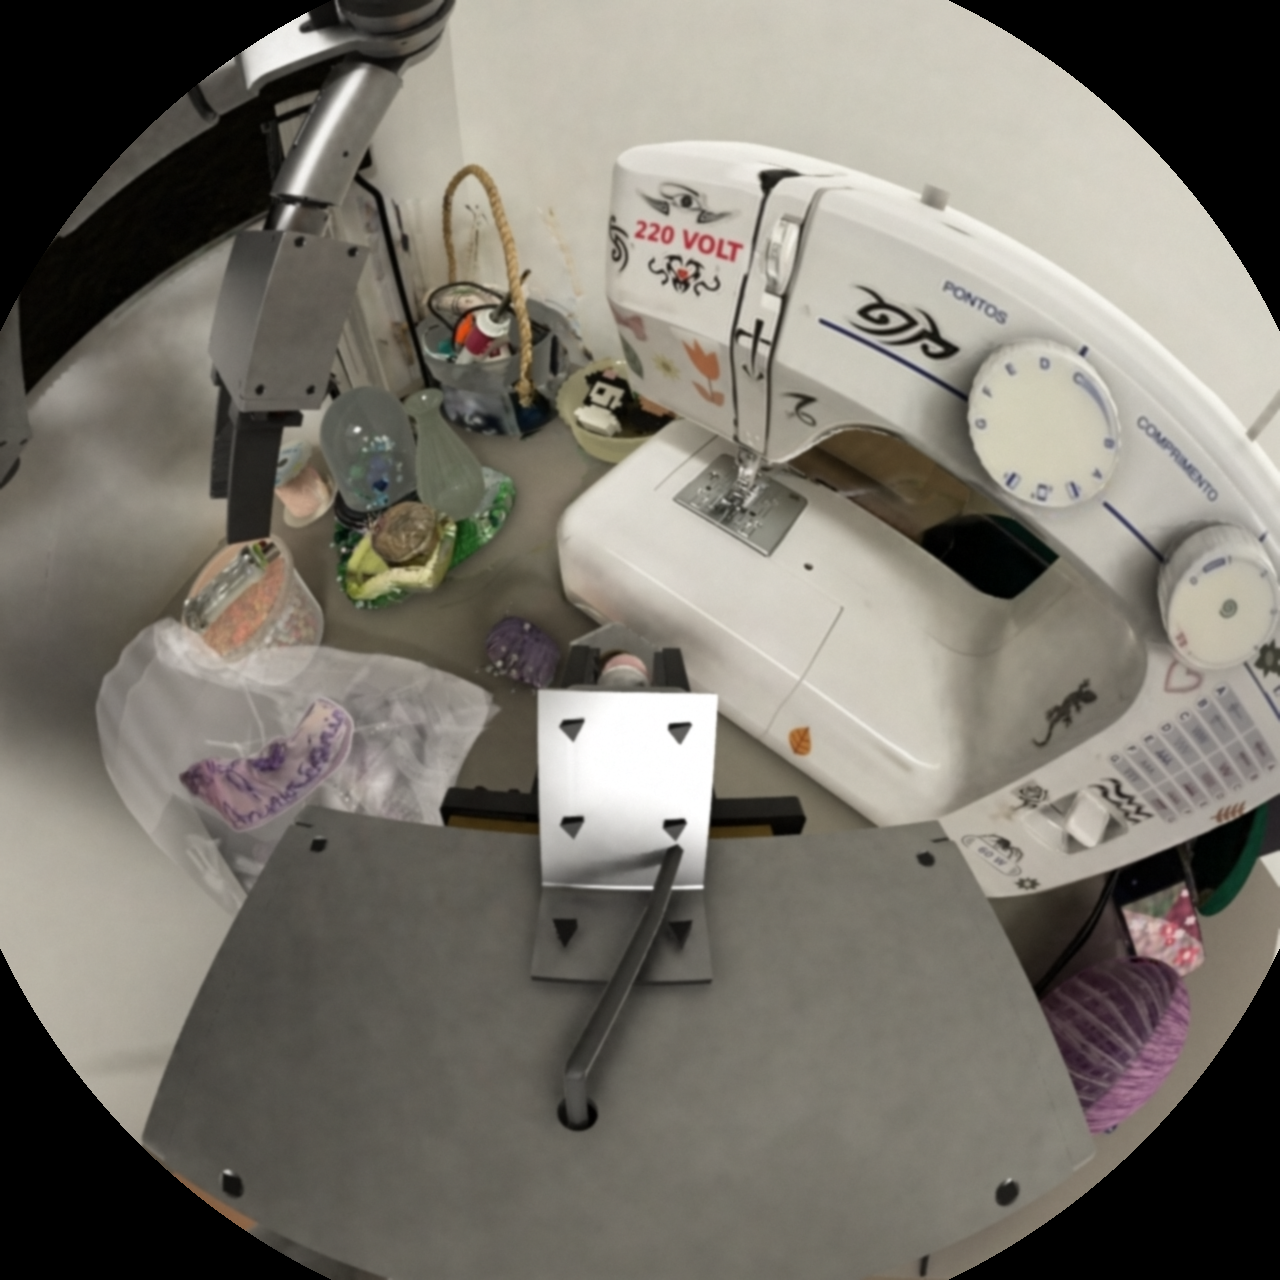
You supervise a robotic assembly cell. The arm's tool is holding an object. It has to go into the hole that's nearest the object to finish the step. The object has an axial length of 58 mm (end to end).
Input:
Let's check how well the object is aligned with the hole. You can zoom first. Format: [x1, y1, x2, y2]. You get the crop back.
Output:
[570, 610, 670, 710]
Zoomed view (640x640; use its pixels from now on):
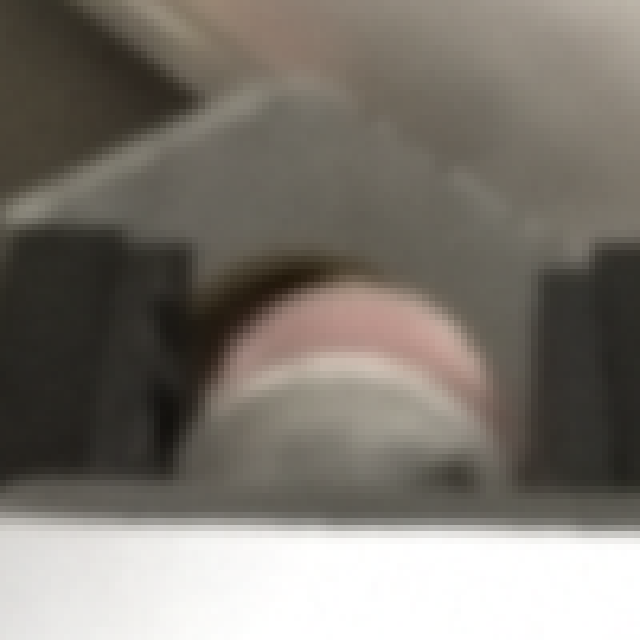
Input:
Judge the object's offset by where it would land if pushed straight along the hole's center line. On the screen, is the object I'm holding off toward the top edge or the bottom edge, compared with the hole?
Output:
top
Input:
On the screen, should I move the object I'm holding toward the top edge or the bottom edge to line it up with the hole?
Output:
bottom
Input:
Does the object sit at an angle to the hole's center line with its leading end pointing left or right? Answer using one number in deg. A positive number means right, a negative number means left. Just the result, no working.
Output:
8
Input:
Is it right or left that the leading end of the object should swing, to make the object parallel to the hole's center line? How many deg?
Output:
left, 8°
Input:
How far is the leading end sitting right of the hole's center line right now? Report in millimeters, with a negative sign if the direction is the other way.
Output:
0.1
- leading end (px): (348, 430)
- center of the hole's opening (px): (295, 412)
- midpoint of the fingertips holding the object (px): (353, 460)
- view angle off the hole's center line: 9°
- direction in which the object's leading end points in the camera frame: [-0.03, -0.04, 1.00]
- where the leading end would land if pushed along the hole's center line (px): (296, 393)
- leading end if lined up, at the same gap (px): (346, 452)
